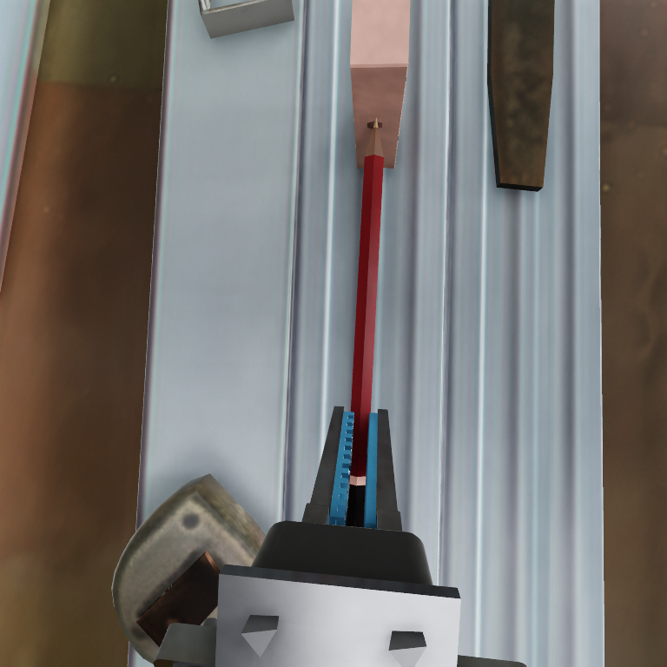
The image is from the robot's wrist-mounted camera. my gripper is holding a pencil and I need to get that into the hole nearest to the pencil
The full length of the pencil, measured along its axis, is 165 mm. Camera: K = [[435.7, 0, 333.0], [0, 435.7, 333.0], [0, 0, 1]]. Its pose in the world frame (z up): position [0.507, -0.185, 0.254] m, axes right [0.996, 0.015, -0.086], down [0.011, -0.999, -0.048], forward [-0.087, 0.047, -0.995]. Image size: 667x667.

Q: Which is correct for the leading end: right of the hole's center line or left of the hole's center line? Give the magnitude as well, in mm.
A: 0.5 mm right
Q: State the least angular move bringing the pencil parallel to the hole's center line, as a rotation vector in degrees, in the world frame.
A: [1, 0, 1]
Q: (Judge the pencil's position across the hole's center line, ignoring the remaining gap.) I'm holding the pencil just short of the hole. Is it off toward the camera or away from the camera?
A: It's off toward the camera.
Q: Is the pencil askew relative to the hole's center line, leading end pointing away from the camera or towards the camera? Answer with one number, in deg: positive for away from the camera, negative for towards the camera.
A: 1
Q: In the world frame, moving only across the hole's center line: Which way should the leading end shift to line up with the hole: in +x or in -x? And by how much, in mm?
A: 0.6 mm -x
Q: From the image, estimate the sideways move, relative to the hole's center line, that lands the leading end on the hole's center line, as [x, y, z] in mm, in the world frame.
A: [-0.6, 0.0, -7.3]
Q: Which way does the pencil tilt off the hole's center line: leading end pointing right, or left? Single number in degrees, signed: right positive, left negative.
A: 1
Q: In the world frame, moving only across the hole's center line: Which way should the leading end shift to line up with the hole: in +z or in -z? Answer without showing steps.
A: -z
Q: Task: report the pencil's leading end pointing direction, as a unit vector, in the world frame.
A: [0.04, 1.00, -0.01]
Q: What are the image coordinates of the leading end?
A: (376, 118)
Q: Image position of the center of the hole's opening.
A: (374, 125)
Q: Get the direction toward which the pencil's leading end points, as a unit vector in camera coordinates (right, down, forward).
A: [0.06, -1.00, 0.06]
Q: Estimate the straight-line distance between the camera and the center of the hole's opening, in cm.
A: 19.1 cm
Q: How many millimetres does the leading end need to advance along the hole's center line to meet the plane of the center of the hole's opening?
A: 1.2 mm
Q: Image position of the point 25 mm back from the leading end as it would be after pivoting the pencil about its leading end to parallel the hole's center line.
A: (374, 183)
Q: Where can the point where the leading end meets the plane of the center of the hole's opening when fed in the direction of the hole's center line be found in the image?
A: (376, 115)
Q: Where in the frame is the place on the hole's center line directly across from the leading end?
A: (374, 128)
